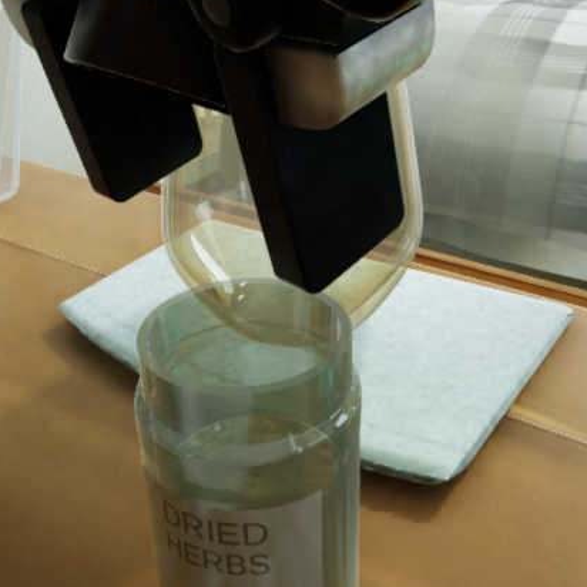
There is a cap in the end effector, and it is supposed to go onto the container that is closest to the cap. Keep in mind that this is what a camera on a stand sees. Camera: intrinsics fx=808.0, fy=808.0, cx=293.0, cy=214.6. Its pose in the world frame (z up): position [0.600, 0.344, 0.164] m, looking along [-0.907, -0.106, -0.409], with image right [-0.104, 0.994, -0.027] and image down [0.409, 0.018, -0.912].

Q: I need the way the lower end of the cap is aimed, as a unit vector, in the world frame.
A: [0.35, -0.29, -0.89]

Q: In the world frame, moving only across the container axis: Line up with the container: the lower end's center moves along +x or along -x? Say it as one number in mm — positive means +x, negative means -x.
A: -3.9

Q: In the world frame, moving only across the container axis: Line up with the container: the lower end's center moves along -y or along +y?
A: +y

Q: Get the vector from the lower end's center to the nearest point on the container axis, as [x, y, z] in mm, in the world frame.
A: [-3.9, 3.1, 0.0]

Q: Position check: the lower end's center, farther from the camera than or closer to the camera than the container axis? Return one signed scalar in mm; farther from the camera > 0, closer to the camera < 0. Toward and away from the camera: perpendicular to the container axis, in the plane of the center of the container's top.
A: -3.1

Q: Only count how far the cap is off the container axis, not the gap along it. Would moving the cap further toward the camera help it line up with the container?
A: No

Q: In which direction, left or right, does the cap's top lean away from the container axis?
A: Right

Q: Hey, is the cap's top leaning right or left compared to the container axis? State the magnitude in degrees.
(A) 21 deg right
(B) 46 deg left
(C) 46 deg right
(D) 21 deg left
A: A

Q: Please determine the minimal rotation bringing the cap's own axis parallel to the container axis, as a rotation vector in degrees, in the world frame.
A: [17, 21, 0]

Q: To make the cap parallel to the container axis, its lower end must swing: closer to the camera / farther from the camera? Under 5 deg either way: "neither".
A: Farther

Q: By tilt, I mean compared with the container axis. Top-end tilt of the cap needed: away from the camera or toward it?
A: The top end needs tilting 18° toward the camera.

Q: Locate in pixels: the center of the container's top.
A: x=244, y=329

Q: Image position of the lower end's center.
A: x=206, y=105

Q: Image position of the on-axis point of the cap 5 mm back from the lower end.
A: x=216, y=74

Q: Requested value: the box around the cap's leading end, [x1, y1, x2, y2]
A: [63, 59, 343, 148]

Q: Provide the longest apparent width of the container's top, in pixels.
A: 216

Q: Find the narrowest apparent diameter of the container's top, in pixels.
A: 116

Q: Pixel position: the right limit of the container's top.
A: x=351, y=321

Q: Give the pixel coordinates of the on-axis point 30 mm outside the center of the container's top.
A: x=235, y=173

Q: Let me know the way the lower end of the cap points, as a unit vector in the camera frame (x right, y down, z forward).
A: [-0.30, 0.95, 0.07]

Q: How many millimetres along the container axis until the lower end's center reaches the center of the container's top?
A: 42.6 mm

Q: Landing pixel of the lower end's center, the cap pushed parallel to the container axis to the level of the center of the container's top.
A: x=223, y=340

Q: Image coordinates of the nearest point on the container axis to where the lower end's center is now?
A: x=230, y=98
